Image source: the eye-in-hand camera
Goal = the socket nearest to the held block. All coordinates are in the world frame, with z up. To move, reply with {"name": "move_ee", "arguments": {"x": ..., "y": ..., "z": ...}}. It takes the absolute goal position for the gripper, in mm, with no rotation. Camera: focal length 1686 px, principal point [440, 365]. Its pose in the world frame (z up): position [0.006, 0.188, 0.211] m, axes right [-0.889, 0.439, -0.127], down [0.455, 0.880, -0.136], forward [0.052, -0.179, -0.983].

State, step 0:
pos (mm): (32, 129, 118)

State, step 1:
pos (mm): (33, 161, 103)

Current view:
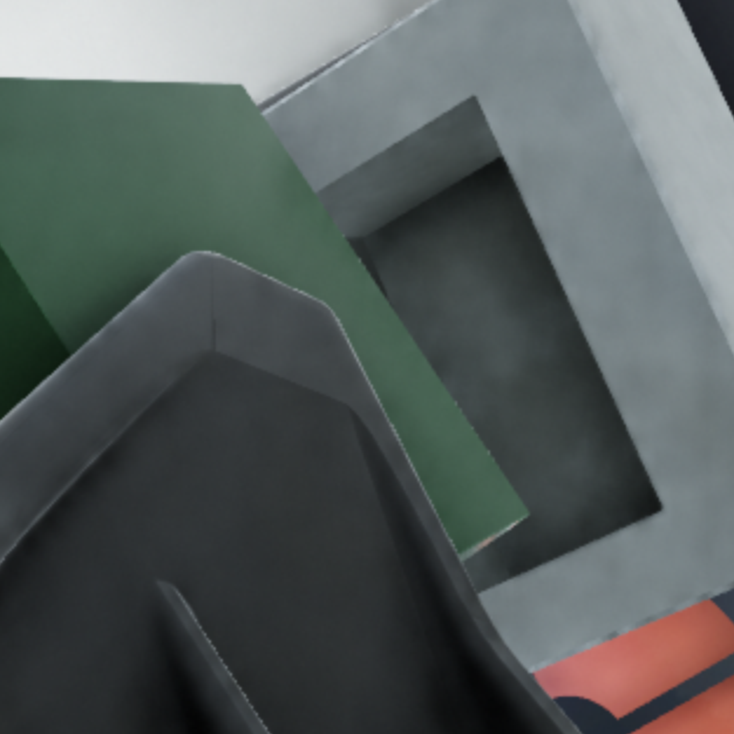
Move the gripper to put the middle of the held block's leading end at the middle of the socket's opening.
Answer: {"name": "move_ee", "arguments": {"x": 21, "y": 161, "z": 77}}
